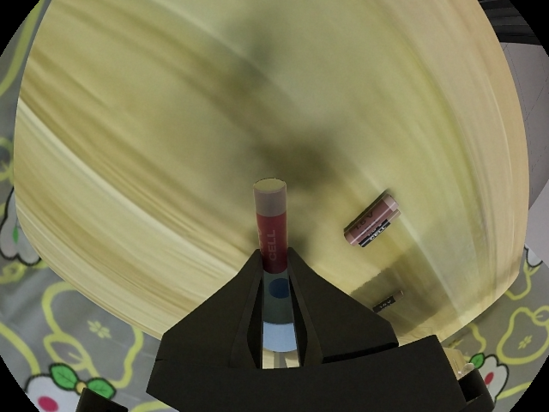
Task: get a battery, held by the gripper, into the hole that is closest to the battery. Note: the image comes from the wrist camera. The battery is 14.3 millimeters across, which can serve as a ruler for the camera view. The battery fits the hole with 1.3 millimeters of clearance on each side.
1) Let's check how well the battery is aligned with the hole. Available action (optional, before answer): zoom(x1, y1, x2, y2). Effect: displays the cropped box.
zoom(200, 160, 350, 310)
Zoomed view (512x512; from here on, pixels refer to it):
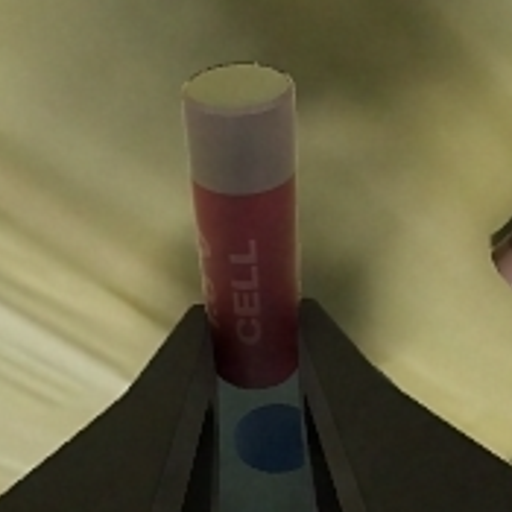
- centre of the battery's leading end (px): (256, 363)
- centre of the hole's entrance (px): (277, 437)
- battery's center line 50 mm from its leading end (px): (237, 87)
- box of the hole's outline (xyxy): [232, 403, 321, 473]
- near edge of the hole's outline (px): (279, 473)
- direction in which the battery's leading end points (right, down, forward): [0.05, 0.85, 0.52]
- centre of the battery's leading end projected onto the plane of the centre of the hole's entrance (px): (262, 450)
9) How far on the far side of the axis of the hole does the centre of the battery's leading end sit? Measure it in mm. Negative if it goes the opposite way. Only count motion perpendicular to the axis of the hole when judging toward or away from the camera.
-2.9
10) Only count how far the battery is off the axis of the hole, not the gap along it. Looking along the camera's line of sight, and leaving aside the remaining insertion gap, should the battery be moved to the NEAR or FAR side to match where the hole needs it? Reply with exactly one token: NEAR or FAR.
FAR
